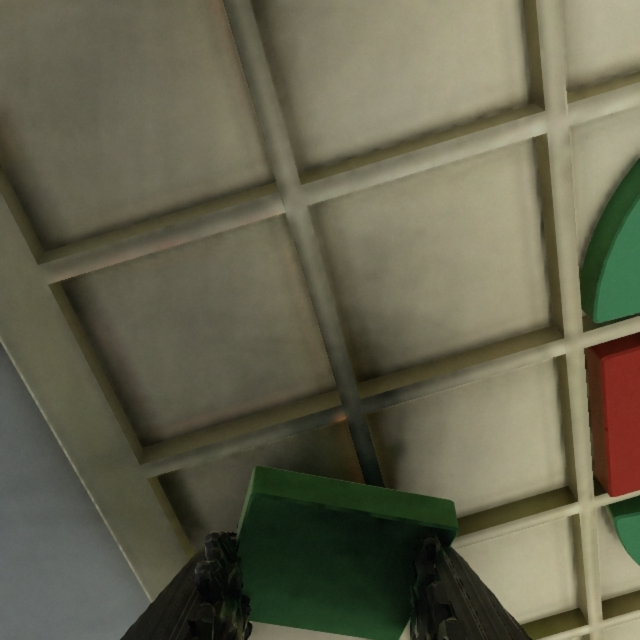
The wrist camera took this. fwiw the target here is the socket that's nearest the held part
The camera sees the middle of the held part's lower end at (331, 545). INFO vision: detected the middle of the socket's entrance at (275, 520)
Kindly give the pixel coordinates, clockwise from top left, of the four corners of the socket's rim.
(144, 477), (346, 418), (389, 558), (213, 609)

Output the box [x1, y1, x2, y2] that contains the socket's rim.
[144, 418, 389, 609]

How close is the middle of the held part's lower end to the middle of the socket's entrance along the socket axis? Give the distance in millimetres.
5.6 mm

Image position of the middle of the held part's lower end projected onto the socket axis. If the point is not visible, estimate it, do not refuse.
(278, 551)

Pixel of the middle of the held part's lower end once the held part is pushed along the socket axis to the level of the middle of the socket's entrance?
(325, 515)

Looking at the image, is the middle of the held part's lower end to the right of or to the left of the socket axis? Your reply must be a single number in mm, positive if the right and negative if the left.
7.2

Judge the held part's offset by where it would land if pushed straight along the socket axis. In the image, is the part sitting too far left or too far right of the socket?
Right

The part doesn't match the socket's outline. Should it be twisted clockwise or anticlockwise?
anticlockwise

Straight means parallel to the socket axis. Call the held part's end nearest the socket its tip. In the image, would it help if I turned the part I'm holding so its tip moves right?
No

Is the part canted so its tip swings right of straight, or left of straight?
Right

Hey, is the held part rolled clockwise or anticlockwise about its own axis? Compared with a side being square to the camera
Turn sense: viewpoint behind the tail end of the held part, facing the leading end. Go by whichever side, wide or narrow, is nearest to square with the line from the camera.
Clockwise

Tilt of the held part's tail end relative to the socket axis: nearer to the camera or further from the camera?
Further

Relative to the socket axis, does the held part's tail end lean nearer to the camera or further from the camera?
Further

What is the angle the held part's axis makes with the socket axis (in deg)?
10°
